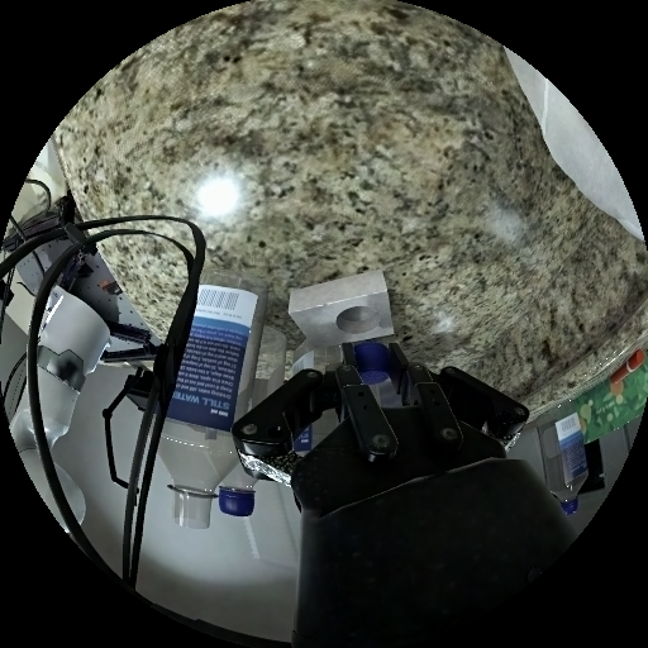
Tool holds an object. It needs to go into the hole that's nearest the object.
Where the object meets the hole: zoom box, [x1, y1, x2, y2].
[290, 260, 420, 390]
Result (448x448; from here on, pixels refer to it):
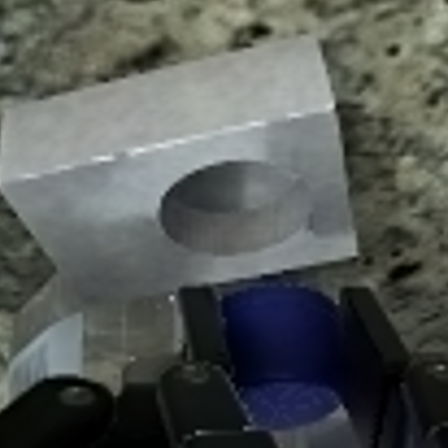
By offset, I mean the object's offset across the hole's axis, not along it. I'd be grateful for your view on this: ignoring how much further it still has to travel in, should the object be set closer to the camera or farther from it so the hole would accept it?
closer
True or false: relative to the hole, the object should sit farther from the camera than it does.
False
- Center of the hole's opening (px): x=235, y=211
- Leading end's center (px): x=270, y=317
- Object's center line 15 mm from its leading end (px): x=275, y=378
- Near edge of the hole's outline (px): x=228, y=161
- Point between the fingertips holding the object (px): x=270, y=327
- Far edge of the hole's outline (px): x=241, y=254
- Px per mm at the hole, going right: 4.3
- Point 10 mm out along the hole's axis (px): x=239, y=246
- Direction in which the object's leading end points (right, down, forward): [0.03, -0.80, 0.61]
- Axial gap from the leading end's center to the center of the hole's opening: 27.0 mm
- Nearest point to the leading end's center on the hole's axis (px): x=246, y=311
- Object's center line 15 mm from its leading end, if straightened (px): x=277, y=379
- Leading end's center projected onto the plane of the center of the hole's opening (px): x=257, y=218
